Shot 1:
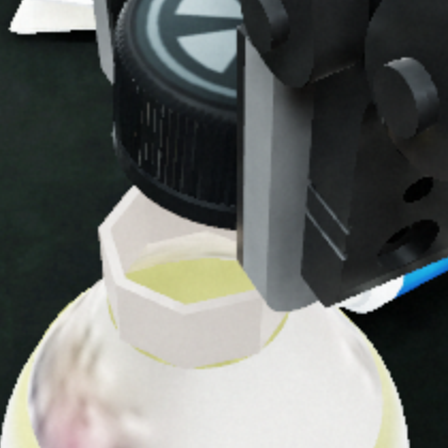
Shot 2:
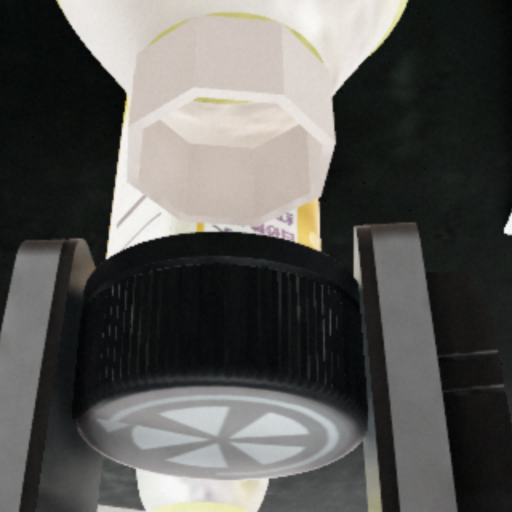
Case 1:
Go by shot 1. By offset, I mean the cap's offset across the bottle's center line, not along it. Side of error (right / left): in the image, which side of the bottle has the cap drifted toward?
Right

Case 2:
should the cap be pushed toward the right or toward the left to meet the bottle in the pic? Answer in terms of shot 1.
toward the left

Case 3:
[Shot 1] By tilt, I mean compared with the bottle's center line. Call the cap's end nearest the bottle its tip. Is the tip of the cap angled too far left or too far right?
Too far left

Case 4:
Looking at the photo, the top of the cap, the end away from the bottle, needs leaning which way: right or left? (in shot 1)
left

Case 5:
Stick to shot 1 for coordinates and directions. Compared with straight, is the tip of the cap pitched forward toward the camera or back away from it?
The tip is pitched forward toward the camera.

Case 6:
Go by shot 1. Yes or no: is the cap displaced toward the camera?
No

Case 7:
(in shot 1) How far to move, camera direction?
2.1 mm toward the camera.
